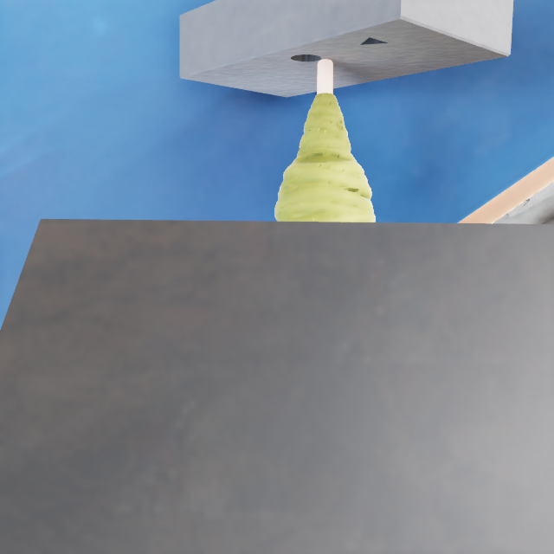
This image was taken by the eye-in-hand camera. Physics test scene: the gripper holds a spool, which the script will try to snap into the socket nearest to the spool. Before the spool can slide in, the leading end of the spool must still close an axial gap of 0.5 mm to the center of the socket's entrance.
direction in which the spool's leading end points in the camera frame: [0.02, -1.00, 0.07]
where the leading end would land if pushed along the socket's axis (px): (325, 59)

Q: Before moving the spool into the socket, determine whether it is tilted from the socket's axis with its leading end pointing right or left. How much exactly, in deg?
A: 1° left
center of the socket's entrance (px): (306, 58)

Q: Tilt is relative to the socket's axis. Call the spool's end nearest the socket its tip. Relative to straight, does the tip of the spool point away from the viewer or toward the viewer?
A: away

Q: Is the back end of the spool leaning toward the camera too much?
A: Yes
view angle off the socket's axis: 77°

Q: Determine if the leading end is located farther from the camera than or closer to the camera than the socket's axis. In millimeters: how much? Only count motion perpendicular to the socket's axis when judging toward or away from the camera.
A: 1.7 mm farther

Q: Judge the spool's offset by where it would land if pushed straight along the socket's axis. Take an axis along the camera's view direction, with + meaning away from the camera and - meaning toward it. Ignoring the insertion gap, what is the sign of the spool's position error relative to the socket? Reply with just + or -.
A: +
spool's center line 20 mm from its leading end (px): (324, 132)
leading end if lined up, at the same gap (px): (305, 59)

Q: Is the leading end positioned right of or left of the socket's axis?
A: right
